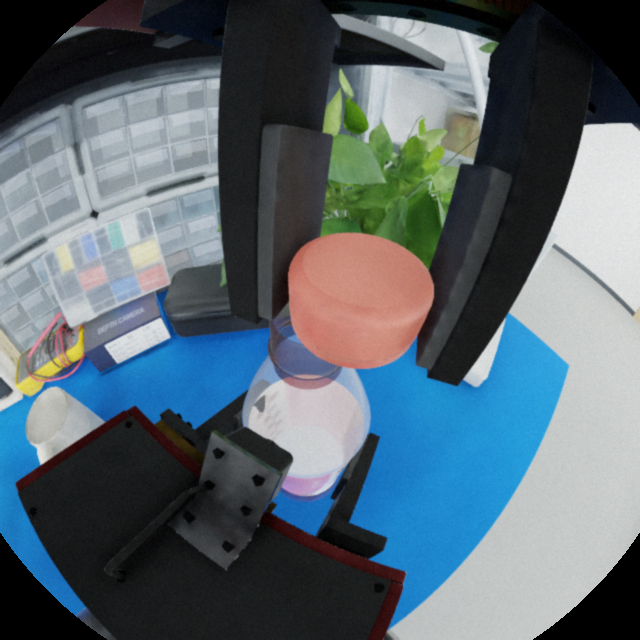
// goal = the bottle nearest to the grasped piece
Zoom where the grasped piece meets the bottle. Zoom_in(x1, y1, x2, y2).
zoom_in(160, 240, 470, 550)
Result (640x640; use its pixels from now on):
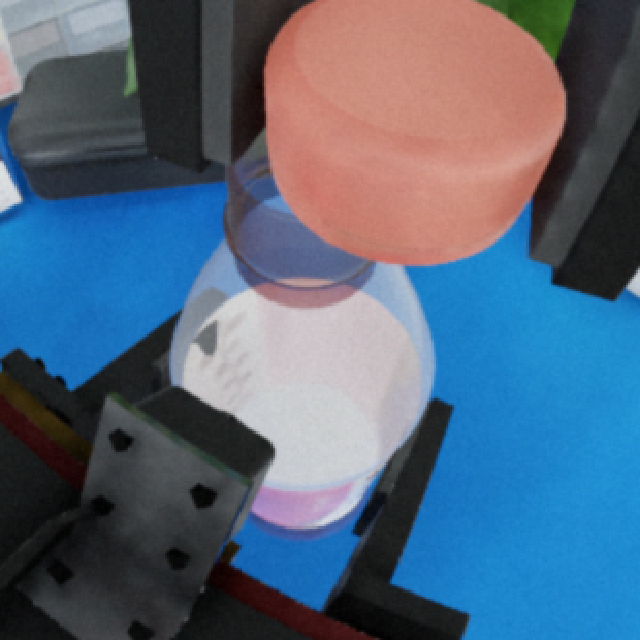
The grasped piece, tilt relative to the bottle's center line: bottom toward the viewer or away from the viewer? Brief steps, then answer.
Bottom at (401, 158)
10 mm back along its center line: (415, 89)
If it were straight, that would be at (415, 88)
The difference has a component of 1.7 px toward the viewer
At about 5.94 px/mm, that's 1.7 / 5.94 = 0.3 mm
Its back end leans asin(0.3 / 10) = 2° that way, so its bottom points away from the viewer
So: away
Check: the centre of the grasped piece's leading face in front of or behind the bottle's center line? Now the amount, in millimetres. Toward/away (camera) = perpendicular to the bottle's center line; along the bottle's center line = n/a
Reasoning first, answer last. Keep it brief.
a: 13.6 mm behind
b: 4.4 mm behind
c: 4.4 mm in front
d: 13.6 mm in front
Bottom at (401, 158), bottle at (308, 158)
Gap along the axis ≈ 15.2 mm
Pushed straight on, it lands at (384, 238)
Its miss has a component of 71.7 px toward the viewer
Scale that way ≈ 5.29 px/mm
Offset = 71.7 / 5.29 = 13.6 mm
So: d
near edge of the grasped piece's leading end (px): (398, 268)
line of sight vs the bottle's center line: 45°
